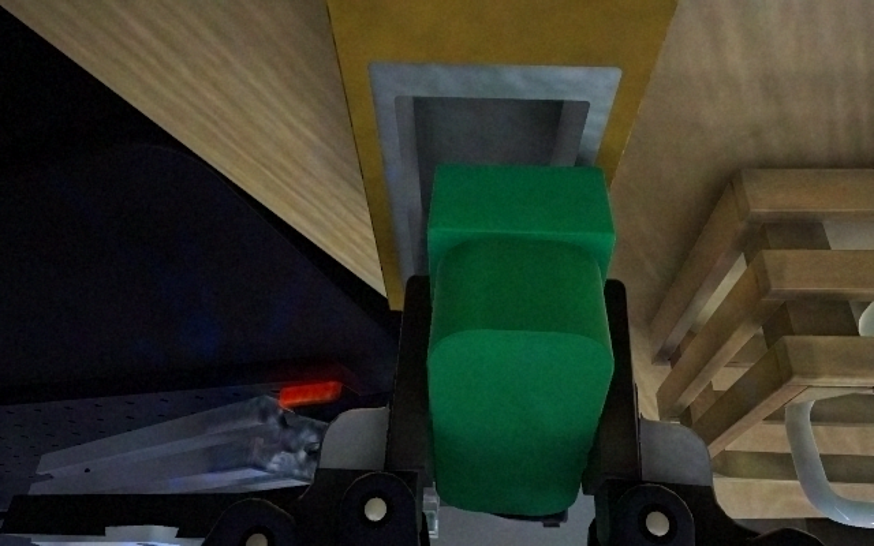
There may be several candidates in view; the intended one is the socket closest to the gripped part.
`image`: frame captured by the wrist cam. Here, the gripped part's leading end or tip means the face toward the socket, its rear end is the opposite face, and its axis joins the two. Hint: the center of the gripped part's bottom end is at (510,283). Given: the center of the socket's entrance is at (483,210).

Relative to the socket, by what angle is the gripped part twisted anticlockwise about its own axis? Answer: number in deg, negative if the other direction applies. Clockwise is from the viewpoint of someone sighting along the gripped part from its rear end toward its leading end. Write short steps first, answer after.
Across its leading end, its midline runs from (440,281) to (581,285)
Matched to the socket, that would run from (440,279) to (580,287)
So it's rolled about 1° anticlockwise
=> +1

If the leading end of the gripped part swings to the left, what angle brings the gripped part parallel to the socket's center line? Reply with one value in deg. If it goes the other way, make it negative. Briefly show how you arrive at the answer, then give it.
Leading end at (510,283)
30 mm back along its center line: (510,398)
If it were straight, that would be at (509,416)
The difference has a component of 0.1 px to the right
At about 5.24 px/mm, that's 0.1 / 5.24 = 0.0 mm
Its rear end leans asin(0.0 / 30) = 0° that way
=> 0

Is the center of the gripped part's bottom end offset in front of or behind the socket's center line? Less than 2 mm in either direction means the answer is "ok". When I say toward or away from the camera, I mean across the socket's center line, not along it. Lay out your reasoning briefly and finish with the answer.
Leading end at (510,283), socket at (483,210)
Gap along the axis ≈ 10.9 mm
Pushed straight in, it lands at (510,241)
Its miss has a component of 30.9 px away from the viewer
Scale that way ≈ 2.52 px/mm
Offset = 30.9 / 2.52 = 12.3 mm
=> behind

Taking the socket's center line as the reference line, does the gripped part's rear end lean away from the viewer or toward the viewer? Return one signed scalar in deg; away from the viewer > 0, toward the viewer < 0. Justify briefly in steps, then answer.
If it were straight, the gripped part would be seen about 61° from end-on
It's seen about 46° from end-on
Its rear end leans 61 - 46 = 15° toward the viewer, so its leading end points away from the viewer
=> -15

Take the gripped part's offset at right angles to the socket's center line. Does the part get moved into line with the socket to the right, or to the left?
left

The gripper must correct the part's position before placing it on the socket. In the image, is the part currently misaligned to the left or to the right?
To the right

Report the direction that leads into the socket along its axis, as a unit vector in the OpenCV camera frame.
[0.06, -0.87, 0.49]

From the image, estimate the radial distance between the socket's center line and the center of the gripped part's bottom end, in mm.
13.6

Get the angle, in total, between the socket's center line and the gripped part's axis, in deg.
15
